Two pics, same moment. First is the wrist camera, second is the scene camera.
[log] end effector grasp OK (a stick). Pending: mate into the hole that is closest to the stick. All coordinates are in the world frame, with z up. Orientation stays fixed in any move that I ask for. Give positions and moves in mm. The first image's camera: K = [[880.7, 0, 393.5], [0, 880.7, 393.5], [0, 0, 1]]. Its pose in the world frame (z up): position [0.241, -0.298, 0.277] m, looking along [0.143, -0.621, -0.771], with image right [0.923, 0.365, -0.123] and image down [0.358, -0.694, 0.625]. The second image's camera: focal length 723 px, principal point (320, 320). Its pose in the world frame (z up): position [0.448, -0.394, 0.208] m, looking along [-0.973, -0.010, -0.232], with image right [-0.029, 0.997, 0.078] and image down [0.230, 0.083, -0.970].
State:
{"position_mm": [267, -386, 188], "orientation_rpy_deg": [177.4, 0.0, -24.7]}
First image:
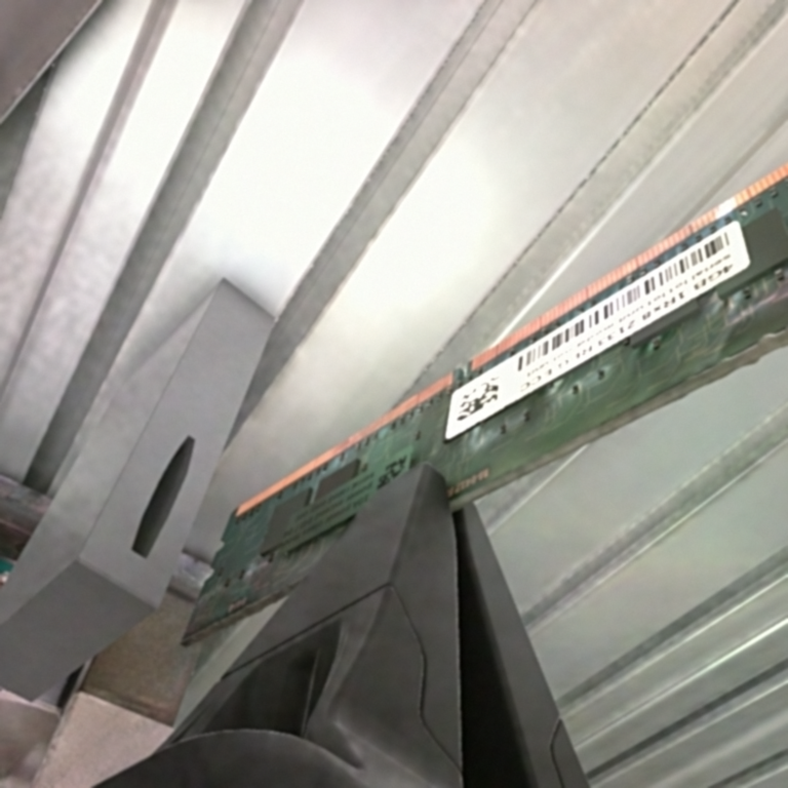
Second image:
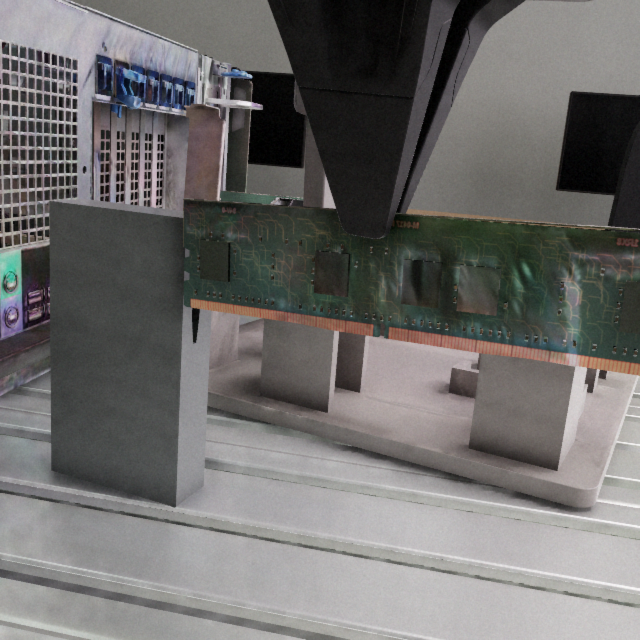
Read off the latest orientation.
[177.4, 0.0, -24.7]

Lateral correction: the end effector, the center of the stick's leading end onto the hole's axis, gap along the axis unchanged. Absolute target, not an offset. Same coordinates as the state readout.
[255, -381, 174]
